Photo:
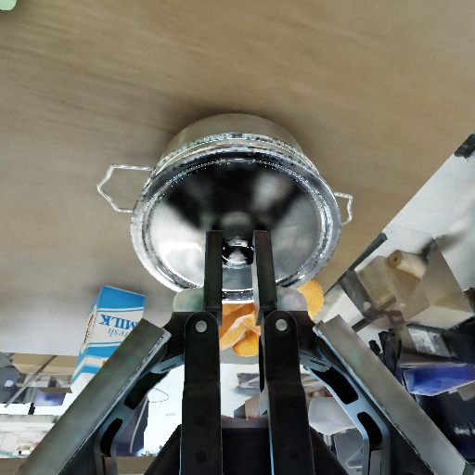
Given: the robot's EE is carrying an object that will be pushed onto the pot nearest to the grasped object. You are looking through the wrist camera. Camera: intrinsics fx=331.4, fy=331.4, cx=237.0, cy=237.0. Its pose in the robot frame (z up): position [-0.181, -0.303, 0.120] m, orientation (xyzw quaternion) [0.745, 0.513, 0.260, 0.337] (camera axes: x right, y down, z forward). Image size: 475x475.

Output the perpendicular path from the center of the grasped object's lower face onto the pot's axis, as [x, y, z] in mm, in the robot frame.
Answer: [9.6, -3.6, 0.0]
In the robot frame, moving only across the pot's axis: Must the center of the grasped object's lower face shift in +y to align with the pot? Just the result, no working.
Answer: no
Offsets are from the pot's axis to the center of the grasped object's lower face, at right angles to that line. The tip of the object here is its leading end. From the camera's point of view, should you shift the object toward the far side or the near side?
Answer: The far side
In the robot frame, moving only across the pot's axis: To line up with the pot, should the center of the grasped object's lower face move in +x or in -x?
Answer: +x
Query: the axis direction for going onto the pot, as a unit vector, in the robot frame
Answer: [0.00, 0.00, -1.00]
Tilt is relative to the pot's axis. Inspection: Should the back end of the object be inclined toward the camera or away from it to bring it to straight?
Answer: The back end should be inclined 8° away from the camera.
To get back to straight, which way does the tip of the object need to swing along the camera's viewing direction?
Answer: Toward the camera
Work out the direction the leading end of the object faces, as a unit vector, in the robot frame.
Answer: [0.13, -0.04, -0.99]
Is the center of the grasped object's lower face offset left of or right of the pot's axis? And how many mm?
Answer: 0.4 mm right
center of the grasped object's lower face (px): (236, 237)
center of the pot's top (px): (234, 212)
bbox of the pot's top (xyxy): [141, 134, 324, 264]
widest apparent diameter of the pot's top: 184 px
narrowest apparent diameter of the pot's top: 130 px
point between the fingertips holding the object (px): (237, 242)
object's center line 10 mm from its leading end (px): (237, 252)
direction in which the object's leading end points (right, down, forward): [-0.04, -0.68, 0.73]
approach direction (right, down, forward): [-0.04, -0.77, 0.64]
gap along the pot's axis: 26.4 mm
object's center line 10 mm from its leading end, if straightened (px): (237, 254)
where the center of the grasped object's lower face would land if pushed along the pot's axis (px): (234, 199)
